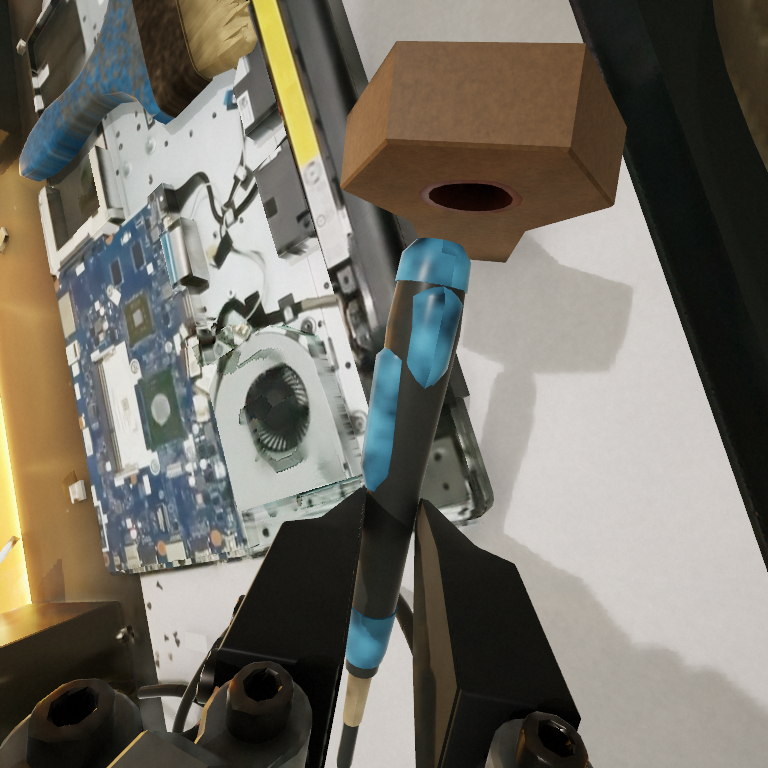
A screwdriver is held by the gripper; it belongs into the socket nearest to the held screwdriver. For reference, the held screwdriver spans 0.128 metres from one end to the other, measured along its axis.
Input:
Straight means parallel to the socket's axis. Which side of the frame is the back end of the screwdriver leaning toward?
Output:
Left
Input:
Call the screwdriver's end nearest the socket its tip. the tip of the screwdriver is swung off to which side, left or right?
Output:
right
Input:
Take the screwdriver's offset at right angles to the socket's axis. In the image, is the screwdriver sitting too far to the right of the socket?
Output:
No
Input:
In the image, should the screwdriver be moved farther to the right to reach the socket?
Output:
Yes
